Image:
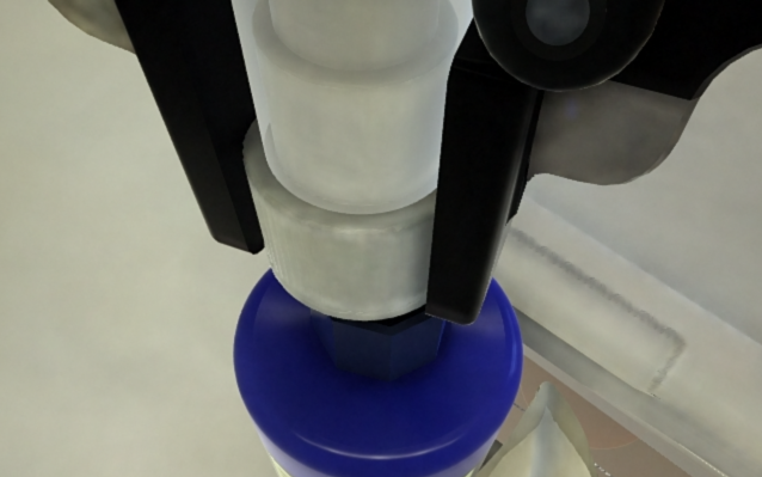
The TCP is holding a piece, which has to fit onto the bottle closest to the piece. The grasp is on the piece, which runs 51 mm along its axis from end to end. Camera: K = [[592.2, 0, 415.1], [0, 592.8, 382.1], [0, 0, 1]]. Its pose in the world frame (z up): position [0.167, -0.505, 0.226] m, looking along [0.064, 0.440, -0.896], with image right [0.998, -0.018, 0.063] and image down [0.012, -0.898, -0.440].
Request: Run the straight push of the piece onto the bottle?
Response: Not yet. Move the piece 2.5 mm to the right and 3.3 mm toward the viewer. Then push it straight on.
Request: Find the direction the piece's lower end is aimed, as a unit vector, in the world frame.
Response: [0.01, 0.00, -1.00]
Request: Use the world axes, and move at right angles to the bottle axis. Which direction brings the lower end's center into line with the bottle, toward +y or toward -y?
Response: -y
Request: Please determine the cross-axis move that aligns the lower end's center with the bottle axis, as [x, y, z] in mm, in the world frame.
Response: [2.5, -3.3, 0.0]
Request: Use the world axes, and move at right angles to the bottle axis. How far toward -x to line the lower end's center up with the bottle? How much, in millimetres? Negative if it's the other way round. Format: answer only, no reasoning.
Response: -2.5
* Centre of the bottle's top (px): (382, 269)
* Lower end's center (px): (365, 238)
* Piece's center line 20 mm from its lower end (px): (360, 120)
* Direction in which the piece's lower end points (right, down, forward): [-0.05, 0.44, 0.90]
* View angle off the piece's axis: 40°
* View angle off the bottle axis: 37°
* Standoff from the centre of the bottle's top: 2.8 mm
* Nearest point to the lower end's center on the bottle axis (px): (382, 257)
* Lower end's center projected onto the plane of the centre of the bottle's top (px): (365, 250)
